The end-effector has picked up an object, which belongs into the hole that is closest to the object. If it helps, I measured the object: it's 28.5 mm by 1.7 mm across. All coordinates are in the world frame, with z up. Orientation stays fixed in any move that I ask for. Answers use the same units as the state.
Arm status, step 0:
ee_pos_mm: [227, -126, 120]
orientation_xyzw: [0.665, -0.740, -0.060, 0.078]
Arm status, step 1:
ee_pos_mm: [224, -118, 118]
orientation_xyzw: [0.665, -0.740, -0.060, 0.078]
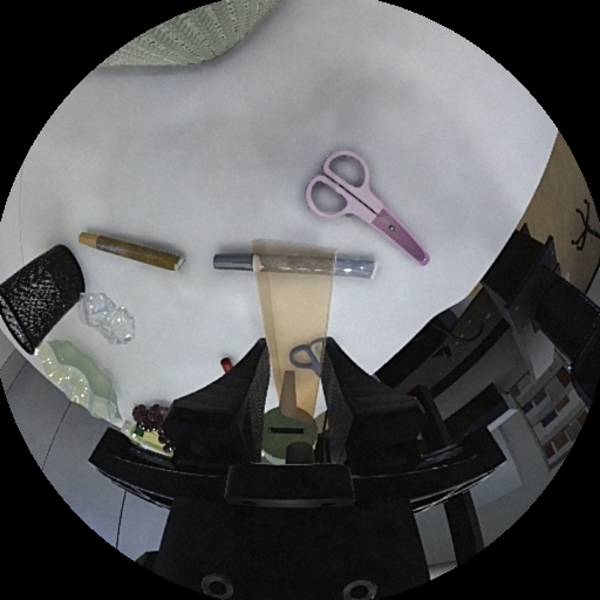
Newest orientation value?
[0.665, -0.740, -0.060, 0.078]
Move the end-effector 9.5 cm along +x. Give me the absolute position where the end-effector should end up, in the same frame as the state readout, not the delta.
[319, -118, 118]
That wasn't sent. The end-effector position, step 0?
[227, -126, 120]
